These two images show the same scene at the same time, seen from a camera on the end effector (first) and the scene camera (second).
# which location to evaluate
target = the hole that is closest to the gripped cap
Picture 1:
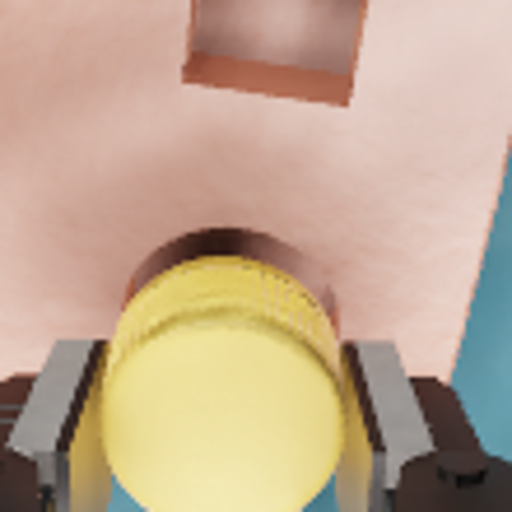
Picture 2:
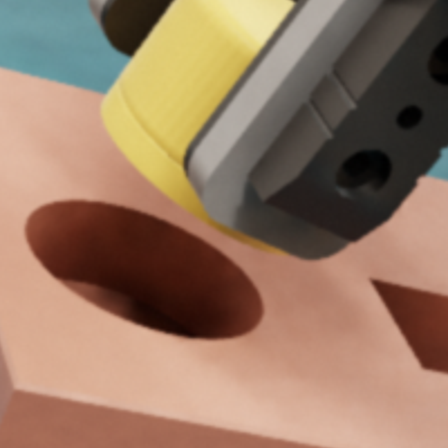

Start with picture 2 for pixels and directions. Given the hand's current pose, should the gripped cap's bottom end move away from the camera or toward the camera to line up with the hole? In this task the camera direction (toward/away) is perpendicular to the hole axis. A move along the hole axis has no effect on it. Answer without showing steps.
Toward
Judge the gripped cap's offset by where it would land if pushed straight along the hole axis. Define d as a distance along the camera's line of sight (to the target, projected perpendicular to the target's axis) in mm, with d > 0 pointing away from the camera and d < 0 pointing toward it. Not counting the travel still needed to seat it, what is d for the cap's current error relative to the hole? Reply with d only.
1.0
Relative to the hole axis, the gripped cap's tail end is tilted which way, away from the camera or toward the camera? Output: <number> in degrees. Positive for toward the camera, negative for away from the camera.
-3
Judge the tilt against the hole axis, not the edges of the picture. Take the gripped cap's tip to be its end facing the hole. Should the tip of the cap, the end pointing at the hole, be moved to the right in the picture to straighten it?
Yes
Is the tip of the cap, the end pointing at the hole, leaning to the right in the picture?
No
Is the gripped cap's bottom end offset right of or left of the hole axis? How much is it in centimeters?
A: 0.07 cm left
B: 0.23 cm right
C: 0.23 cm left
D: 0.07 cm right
B
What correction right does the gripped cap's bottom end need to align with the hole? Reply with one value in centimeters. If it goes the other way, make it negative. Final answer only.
-0.23
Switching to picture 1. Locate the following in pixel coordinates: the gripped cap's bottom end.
[224, 365]
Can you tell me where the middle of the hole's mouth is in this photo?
[230, 323]
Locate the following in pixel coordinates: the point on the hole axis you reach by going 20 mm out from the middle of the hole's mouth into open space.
[218, 405]
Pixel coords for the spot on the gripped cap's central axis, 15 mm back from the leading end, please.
[223, 412]
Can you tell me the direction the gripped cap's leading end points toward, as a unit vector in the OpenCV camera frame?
[0.04, -0.21, 0.98]
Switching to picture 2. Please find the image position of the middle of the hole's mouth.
[145, 267]
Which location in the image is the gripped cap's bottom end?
[206, 172]
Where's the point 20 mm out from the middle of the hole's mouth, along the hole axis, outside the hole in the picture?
[204, 127]
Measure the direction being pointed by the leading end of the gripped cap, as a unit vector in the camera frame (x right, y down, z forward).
[-0.56, 0.73, 0.39]
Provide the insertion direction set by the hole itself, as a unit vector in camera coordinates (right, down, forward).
[-0.36, 0.81, 0.45]
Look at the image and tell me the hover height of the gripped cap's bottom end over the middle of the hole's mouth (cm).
1.44 cm
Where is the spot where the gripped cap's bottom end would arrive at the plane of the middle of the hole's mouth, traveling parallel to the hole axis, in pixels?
[164, 271]
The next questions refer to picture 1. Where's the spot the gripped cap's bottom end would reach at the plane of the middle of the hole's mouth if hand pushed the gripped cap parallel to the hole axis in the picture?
[232, 308]
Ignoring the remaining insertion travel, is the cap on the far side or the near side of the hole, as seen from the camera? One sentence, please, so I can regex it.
It is on the near side.
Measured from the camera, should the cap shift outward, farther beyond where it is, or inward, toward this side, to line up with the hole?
Outward
